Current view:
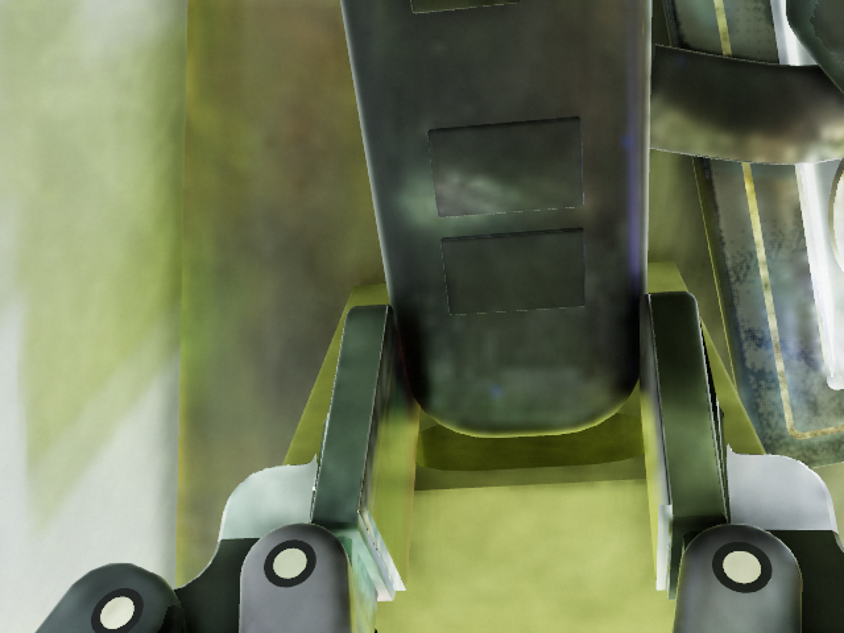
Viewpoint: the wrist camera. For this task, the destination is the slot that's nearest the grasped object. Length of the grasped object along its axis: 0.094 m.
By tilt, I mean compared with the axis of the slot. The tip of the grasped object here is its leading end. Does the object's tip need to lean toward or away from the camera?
It needs to lean toward the camera.
